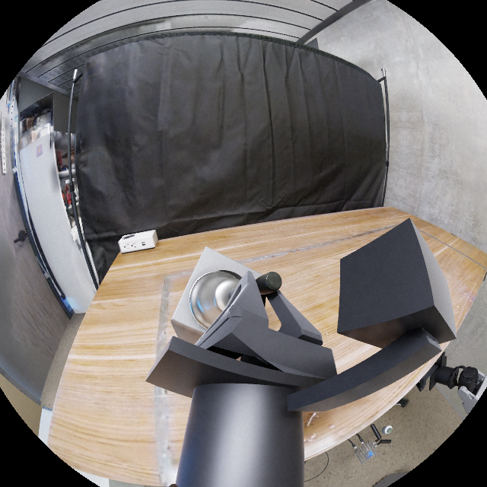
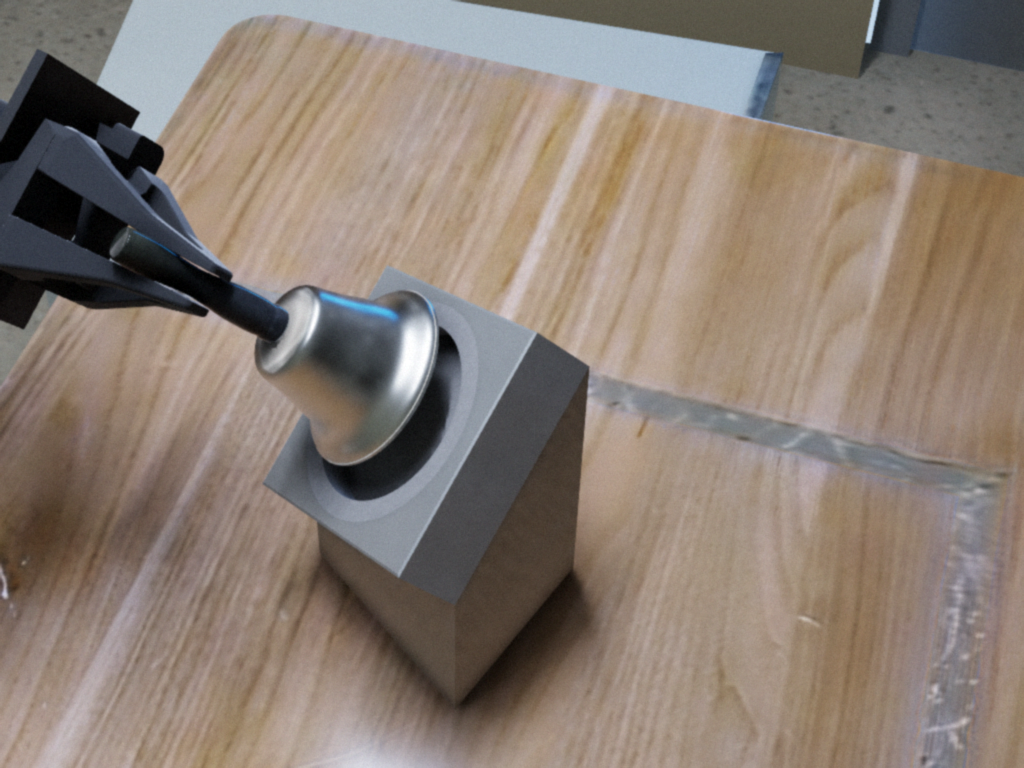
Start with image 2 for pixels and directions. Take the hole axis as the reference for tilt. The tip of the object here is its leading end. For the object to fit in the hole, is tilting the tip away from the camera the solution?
Yes

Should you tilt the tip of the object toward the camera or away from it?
away

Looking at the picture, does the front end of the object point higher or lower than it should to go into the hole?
higher

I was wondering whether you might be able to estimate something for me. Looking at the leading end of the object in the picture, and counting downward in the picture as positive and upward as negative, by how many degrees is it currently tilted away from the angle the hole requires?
-2°

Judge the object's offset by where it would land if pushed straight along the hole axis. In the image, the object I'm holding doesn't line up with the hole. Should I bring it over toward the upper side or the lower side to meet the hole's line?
lower

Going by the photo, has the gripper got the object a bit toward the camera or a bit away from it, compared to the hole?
A bit away from the camera, 10.0 mm.

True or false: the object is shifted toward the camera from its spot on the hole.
False

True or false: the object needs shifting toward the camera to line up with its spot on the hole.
True
